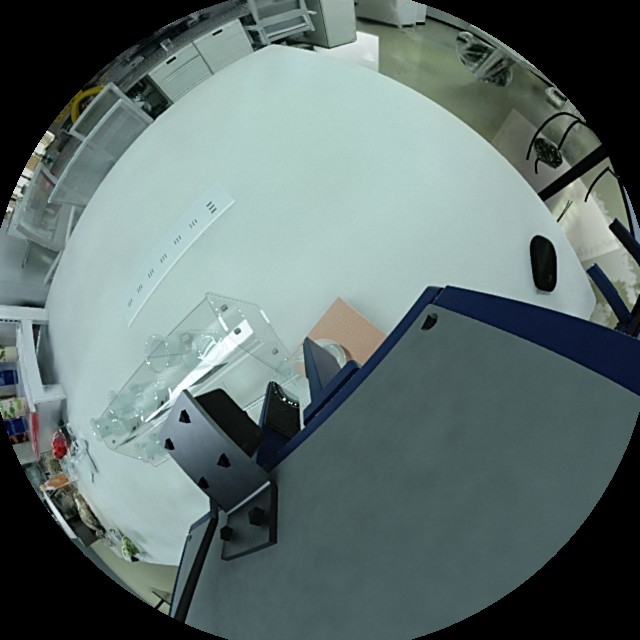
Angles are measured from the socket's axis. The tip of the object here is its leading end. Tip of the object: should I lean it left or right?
Left.
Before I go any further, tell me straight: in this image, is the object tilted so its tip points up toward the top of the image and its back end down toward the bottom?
Yes
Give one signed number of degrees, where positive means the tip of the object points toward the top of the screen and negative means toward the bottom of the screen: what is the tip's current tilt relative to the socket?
2
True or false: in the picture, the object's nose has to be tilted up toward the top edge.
False
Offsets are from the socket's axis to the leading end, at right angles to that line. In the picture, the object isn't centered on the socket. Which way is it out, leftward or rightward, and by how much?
Leftward, 6.7 mm
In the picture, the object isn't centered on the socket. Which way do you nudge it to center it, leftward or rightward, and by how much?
Rightward, 6.7 mm
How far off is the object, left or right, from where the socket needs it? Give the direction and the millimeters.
6.7 mm left
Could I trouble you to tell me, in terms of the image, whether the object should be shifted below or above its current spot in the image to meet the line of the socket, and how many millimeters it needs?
Below, 7.2 mm
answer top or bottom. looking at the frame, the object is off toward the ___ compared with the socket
top
